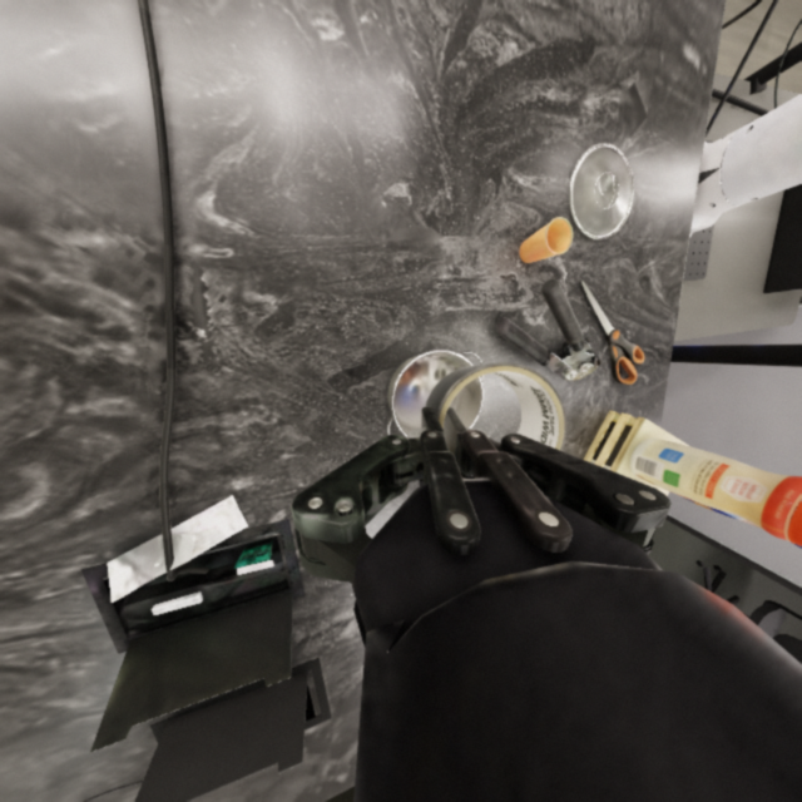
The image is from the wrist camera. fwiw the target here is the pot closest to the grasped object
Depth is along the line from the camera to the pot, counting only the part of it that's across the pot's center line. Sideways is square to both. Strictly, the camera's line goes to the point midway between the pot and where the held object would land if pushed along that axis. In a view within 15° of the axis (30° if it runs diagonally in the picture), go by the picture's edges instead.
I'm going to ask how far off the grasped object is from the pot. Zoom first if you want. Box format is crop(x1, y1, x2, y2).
crop(270, 230, 520, 480)
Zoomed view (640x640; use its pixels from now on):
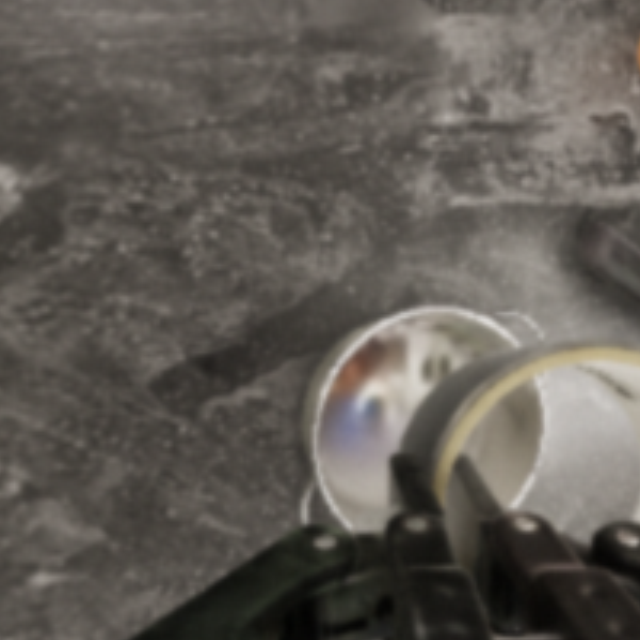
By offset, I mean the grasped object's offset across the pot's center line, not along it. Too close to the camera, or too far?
Too close.
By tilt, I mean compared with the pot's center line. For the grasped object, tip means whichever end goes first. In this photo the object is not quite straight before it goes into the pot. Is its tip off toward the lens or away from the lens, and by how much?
Away from the lens, 14°
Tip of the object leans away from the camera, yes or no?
Yes
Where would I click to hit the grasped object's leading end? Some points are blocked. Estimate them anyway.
(527, 482)
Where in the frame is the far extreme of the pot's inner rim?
(528, 480)
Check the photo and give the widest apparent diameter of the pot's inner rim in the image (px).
243
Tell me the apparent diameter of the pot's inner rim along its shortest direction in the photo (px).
217
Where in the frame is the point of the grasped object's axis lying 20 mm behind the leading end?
(550, 494)
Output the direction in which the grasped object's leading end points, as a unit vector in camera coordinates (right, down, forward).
[-0.04, -0.11, 0.99]
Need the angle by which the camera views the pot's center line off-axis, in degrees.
27
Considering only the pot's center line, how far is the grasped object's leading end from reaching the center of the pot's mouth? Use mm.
Hard to tell from this far: about 93 to 125 mm. A closer look would help.
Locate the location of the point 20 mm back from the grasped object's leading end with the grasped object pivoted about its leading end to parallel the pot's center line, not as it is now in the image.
(564, 499)
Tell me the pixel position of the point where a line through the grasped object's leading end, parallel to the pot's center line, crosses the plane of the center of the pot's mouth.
(410, 426)
